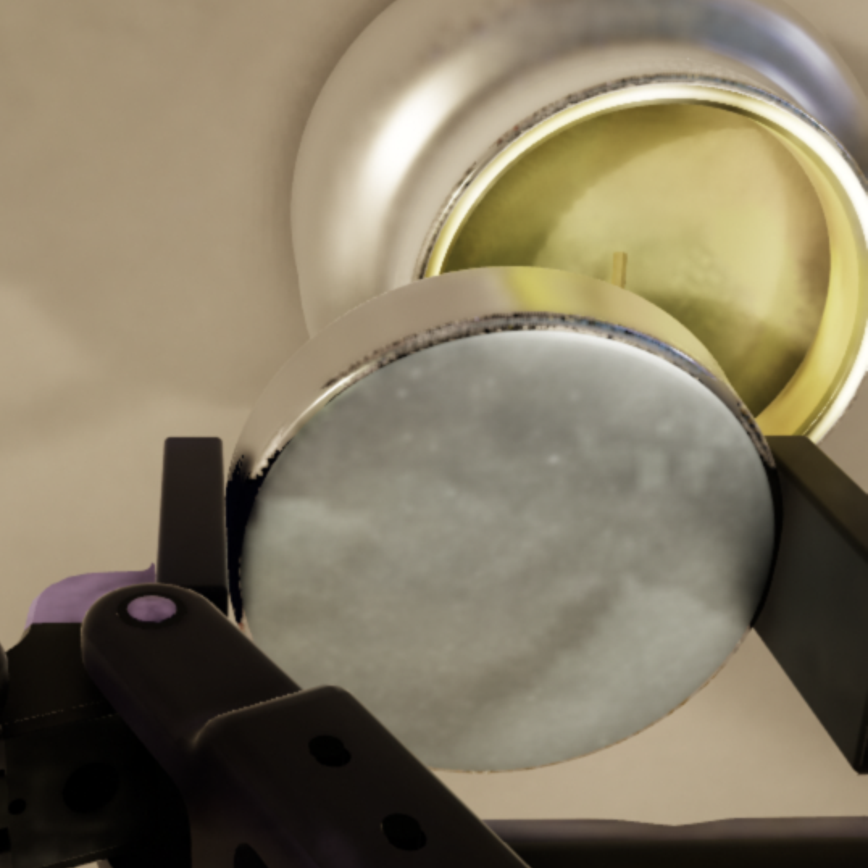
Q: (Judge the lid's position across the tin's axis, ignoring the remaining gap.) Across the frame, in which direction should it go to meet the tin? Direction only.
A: right
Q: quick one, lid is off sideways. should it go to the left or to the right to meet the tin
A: to the right
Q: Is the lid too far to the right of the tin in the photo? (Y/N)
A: N
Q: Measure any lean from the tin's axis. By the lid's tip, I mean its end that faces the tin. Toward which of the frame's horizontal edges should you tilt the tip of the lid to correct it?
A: Toward the bottom edge
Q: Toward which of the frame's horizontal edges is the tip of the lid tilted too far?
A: Toward the top edge
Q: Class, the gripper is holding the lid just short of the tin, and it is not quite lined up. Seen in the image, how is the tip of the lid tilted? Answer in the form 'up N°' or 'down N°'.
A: up 6°
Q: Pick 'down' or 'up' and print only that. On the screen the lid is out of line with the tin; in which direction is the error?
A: down
